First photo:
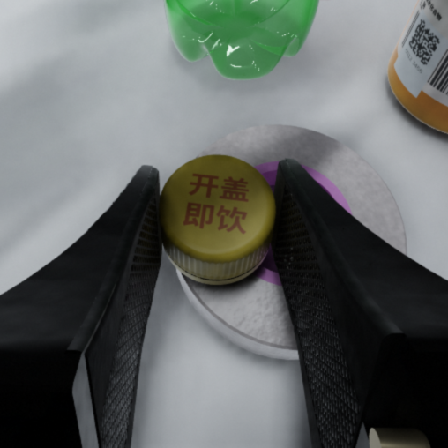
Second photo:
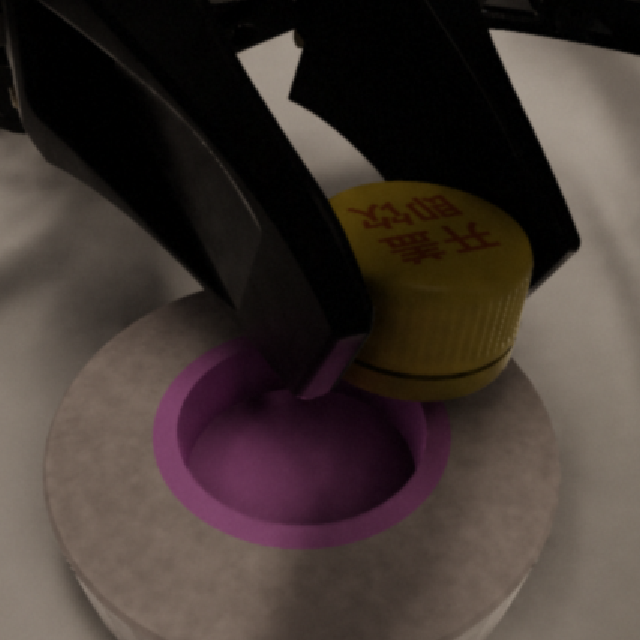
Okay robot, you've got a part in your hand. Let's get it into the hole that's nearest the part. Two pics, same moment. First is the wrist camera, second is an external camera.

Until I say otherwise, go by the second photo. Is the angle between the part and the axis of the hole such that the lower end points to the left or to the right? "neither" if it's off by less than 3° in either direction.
neither
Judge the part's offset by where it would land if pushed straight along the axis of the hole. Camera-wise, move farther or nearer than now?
Nearer
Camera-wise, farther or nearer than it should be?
Farther
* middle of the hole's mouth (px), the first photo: [287, 218]
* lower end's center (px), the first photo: [216, 229]
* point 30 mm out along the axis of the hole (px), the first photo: [306, 167]
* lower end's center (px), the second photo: [408, 326]
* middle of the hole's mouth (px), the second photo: [301, 420]
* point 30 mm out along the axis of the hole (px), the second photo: [302, 213]
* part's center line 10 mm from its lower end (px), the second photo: [417, 269]
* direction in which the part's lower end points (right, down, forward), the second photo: [0.00, 0.74, 0.67]
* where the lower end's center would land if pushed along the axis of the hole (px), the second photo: [406, 345]
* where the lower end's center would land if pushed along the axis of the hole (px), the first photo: [215, 234]
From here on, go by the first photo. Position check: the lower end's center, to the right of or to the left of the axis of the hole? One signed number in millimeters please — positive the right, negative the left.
-19.0
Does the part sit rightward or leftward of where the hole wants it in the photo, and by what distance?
Leftward, 19.0 mm
